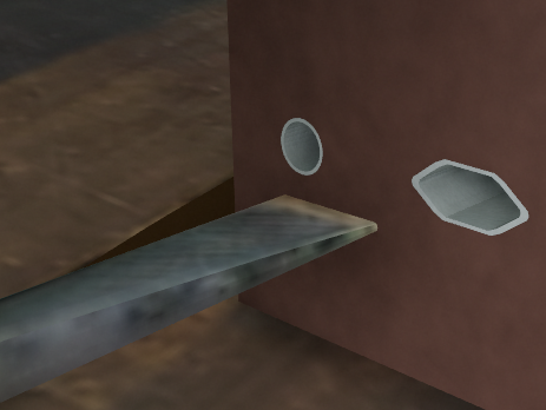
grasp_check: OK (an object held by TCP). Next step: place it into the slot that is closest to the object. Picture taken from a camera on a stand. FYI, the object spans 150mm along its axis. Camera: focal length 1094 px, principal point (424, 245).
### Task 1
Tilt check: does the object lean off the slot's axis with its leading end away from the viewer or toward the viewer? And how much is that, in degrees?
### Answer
0°
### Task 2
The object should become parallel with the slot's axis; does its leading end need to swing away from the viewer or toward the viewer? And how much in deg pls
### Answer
0°
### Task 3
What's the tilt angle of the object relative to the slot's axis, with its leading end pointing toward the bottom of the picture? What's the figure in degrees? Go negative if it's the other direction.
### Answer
-1
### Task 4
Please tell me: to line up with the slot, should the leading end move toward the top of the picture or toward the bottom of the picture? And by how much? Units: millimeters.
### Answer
down, 5.1 mm
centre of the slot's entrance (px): (467, 197)
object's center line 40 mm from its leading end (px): (58, 325)
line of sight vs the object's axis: 47°
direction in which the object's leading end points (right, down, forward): [0.62, -0.31, 0.72]
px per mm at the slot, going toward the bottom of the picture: 6.9
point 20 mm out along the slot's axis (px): (376, 235)
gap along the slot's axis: 26.9 mm
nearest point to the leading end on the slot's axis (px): (341, 250)
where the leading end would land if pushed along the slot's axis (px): (457, 163)
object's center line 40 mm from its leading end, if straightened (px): (53, 316)
